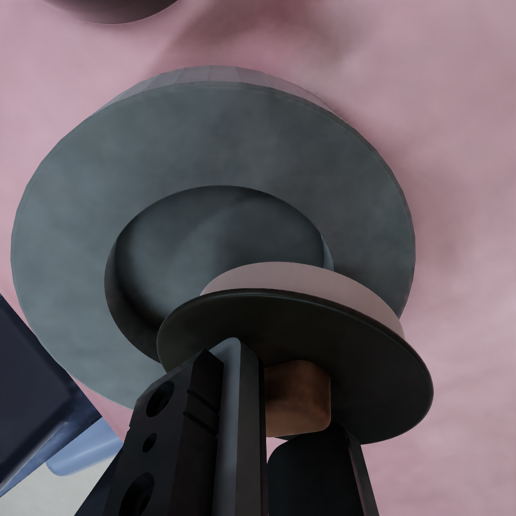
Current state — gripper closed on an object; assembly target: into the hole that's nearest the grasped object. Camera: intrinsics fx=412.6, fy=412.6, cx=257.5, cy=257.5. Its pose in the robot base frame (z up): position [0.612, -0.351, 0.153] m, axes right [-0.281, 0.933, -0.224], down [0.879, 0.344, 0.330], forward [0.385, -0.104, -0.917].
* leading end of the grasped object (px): (295, 334)
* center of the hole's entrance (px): (222, 293)
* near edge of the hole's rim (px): (202, 186)
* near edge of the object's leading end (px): (283, 259)
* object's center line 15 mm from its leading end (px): (284, 390)
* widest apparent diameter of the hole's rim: 230 px
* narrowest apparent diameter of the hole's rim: 190 px
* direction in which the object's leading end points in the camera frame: [0.23, -0.69, 0.69]
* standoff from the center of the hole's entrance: 15.2 mm
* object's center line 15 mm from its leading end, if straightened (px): (307, 380)
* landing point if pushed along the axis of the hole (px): (286, 298)

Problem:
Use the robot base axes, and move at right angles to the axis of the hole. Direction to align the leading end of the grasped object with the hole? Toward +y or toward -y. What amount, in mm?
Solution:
-y, 16.5 mm

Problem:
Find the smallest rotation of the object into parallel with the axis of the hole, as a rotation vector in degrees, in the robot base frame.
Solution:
[-13, -18, 8]

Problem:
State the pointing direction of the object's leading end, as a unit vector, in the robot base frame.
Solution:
[-0.40, -0.10, -0.91]

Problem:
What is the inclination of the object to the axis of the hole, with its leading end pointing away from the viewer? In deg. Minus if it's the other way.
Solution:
-13

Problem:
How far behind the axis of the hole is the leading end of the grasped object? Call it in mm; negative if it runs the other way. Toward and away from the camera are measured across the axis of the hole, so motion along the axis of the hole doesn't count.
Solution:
4.3

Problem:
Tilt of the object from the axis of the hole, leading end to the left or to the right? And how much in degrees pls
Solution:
right, 19 deg

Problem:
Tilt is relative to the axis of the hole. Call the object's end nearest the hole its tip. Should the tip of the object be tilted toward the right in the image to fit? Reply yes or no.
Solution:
no
